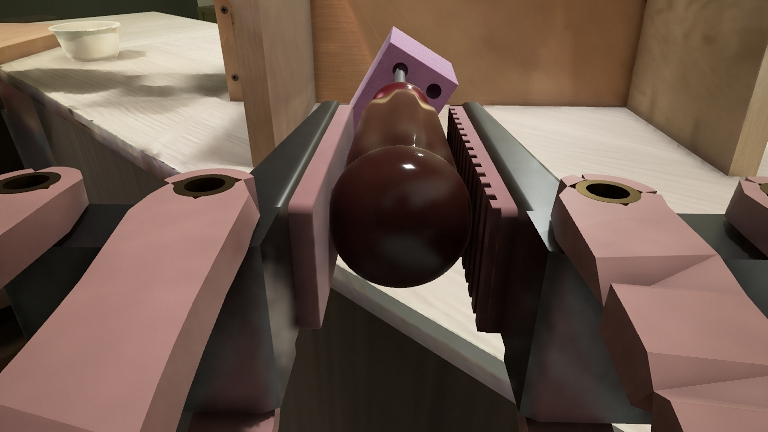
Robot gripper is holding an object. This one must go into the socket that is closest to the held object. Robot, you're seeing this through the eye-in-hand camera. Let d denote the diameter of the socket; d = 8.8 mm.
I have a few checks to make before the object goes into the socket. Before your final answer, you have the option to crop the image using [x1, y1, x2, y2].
[350, 20, 450, 120]
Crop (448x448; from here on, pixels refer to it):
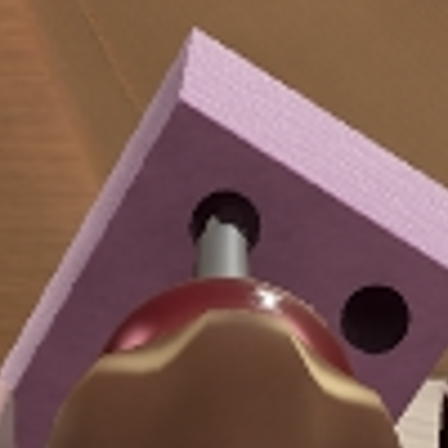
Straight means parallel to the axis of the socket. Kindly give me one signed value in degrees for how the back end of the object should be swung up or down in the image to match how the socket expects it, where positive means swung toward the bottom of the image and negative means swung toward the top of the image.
+6°
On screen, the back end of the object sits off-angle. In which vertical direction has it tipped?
Up
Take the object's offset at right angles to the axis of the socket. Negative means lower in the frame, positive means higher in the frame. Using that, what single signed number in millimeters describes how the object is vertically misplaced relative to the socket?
+1.9 mm
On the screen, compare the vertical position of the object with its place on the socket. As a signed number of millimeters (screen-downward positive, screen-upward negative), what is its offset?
-1.9 mm
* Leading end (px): x=221, y=239
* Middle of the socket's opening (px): x=225, y=227
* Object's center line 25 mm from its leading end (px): x=221, y=269
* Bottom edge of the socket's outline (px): x=224, y=263
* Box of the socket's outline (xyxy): [190, 190, 260, 262]
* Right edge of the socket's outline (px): x=261, y=227
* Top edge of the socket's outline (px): x=225, y=190
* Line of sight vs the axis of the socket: 13°
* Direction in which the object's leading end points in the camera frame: [0.03, -0.41, 0.91]
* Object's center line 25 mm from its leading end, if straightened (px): x=217, y=295
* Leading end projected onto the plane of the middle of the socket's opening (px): x=223, y=211
